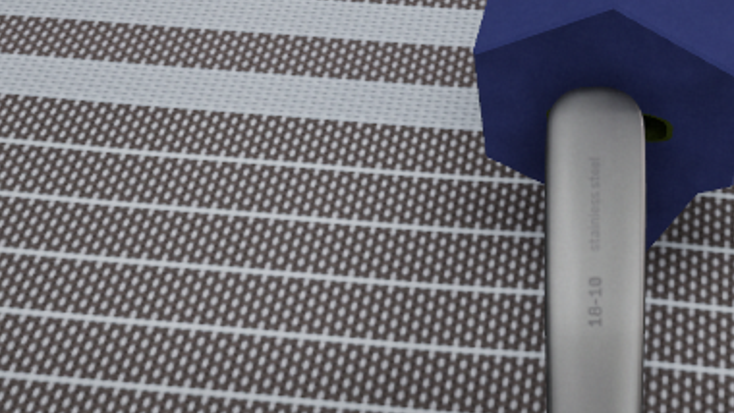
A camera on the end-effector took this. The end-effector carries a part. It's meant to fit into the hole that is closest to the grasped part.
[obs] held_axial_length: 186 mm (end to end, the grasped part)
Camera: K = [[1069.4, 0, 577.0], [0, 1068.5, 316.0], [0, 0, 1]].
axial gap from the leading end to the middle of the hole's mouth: 0.2 mm
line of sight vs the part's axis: 52°

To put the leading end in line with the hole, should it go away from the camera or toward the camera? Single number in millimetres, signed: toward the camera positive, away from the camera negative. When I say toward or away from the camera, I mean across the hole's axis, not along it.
-6.9
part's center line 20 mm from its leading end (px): (595, 213)
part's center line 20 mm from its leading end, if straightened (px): (572, 203)
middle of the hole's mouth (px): (609, 123)
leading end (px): (595, 88)

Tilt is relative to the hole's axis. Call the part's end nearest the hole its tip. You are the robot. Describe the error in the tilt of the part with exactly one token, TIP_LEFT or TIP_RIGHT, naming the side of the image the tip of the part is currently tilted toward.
TIP_LEFT

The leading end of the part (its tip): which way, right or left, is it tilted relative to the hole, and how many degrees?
Left, 9°
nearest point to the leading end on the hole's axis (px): (609, 125)

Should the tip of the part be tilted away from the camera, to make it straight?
Yes

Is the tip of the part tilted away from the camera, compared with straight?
No
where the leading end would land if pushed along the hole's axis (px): (595, 87)
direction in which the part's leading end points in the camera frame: [0.01, -0.90, 0.43]

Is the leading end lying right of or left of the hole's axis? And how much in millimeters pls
left, 2.8 mm

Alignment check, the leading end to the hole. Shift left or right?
right
